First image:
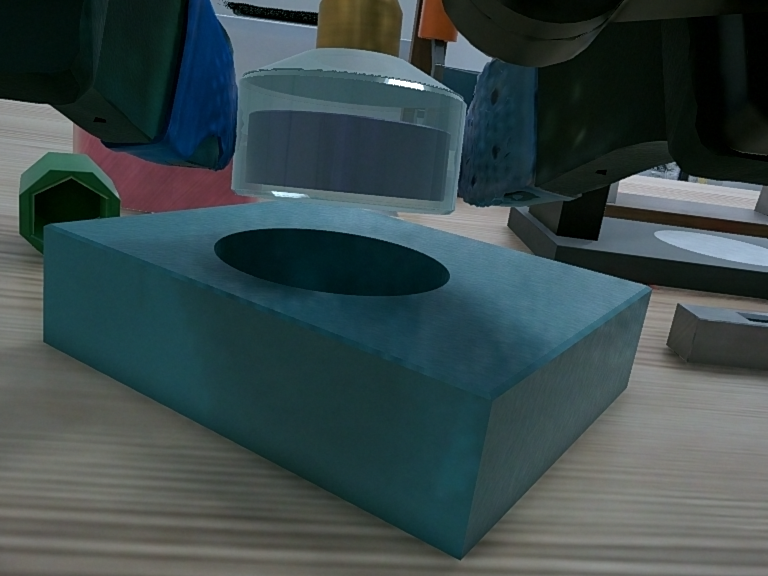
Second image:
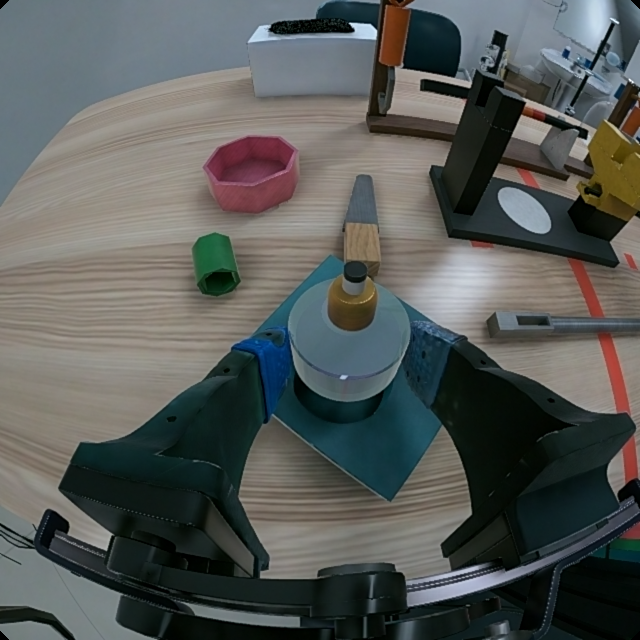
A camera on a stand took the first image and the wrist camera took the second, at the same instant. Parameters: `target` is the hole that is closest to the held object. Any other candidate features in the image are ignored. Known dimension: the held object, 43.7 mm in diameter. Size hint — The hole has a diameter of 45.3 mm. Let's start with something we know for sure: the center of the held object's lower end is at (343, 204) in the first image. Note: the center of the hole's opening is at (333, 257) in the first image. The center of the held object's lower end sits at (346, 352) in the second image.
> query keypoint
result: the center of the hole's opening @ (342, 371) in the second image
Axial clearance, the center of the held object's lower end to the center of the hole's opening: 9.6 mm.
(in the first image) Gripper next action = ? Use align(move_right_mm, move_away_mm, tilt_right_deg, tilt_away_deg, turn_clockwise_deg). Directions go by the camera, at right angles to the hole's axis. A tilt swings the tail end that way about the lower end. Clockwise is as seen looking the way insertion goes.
align(-0.6, -5.5, 2, -9, 0)

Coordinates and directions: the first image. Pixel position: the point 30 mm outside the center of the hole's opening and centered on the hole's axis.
(353, 99)

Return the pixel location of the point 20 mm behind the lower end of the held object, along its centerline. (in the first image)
(353, 100)

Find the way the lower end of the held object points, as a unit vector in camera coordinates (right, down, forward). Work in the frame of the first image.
[-0.10, 0.99, 0.13]

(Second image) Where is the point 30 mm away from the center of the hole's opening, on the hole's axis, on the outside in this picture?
(350, 346)

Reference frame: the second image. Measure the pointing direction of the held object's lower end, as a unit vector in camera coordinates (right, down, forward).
[0.01, 0.58, 0.81]

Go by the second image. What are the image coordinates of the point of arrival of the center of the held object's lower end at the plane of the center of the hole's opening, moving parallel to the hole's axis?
(344, 359)

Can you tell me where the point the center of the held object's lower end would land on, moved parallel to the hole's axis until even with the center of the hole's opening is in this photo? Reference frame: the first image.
(338, 251)

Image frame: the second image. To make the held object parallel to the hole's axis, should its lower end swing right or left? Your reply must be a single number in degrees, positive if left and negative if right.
4

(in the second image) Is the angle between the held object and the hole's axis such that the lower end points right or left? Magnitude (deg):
4 degrees right

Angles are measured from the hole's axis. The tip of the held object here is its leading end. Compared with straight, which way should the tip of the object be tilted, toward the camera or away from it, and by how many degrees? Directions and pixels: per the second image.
Away from the camera, 9°

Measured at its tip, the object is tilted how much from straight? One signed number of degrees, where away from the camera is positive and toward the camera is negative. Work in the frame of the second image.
-9°
